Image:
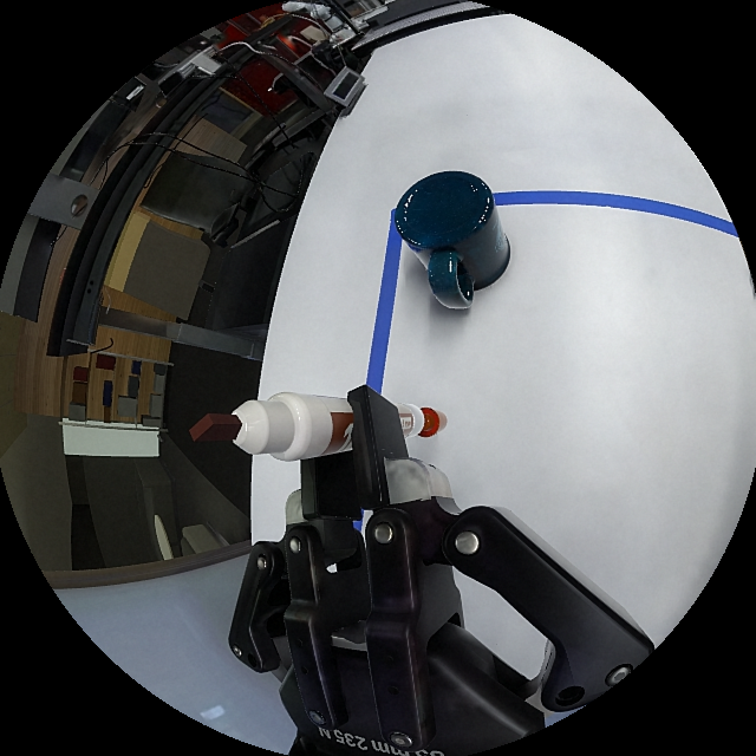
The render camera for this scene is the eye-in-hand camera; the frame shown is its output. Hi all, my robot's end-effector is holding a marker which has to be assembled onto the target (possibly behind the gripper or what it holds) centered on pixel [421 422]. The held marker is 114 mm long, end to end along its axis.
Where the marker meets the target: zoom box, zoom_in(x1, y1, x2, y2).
zoom_in(360, 370, 480, 490)
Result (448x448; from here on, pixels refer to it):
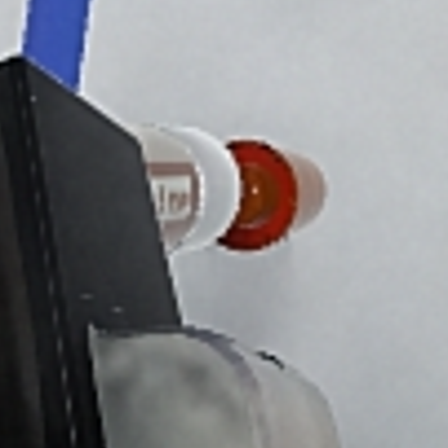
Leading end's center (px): (181, 189)
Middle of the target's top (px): (231, 197)
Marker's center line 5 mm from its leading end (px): (169, 189)
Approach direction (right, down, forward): [0.53, 0.12, 0.84]
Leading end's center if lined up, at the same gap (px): (182, 201)
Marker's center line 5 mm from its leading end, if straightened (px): (166, 189)
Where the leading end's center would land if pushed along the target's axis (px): (231, 186)
